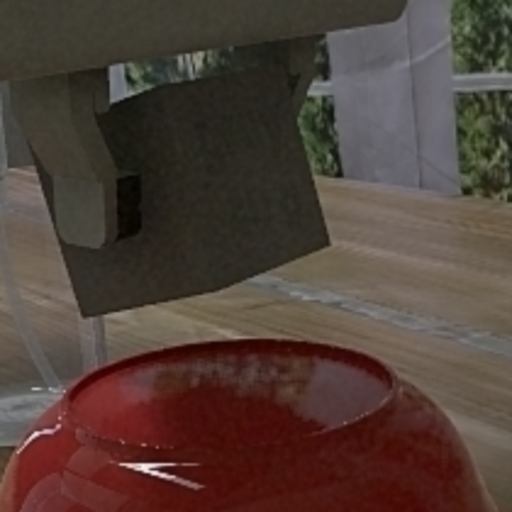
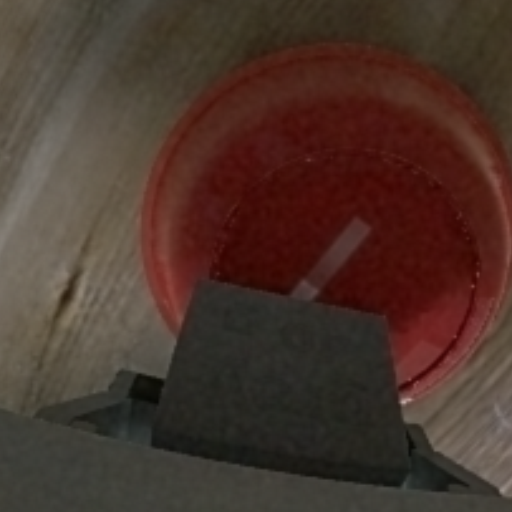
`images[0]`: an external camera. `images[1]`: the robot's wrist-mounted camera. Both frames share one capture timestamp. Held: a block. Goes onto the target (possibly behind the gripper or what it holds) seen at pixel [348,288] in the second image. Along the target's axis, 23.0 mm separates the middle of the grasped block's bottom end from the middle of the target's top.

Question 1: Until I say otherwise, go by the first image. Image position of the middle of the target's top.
(229, 389)
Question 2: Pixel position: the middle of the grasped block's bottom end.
(207, 282)
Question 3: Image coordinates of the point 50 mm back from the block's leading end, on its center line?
(157, 111)
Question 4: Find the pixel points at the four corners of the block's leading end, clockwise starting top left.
(80, 320), (198, 275), (333, 245), (218, 291)
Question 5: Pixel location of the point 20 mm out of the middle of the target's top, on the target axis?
(224, 317)
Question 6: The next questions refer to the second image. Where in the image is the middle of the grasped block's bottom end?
(272, 367)
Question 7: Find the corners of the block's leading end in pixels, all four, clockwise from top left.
(196, 275), (387, 315), (334, 437), (176, 407)
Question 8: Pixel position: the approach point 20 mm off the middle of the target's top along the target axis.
(354, 311)
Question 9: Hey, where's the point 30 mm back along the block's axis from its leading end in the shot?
(266, 444)
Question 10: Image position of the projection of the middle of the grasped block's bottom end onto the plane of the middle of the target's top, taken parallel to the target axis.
(274, 334)
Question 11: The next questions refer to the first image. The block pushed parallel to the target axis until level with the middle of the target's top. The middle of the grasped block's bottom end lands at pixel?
(212, 359)
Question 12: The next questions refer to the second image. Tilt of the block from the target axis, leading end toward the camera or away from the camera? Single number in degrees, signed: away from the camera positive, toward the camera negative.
-14
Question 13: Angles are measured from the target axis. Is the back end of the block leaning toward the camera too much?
No
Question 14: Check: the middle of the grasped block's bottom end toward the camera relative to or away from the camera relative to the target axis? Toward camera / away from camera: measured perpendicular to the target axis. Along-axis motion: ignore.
Away
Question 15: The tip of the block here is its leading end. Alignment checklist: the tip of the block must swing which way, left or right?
left
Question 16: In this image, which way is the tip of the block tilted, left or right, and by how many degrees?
Right, 3 degrees
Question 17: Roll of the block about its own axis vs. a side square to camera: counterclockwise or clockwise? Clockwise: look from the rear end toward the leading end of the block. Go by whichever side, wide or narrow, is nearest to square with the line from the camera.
Clockwise
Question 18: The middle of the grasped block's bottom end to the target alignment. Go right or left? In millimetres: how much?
Right, 26 mm
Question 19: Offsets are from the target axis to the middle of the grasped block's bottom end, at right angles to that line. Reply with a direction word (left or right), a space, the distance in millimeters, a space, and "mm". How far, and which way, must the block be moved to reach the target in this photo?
right 26 mm
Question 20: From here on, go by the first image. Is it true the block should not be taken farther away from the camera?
Yes
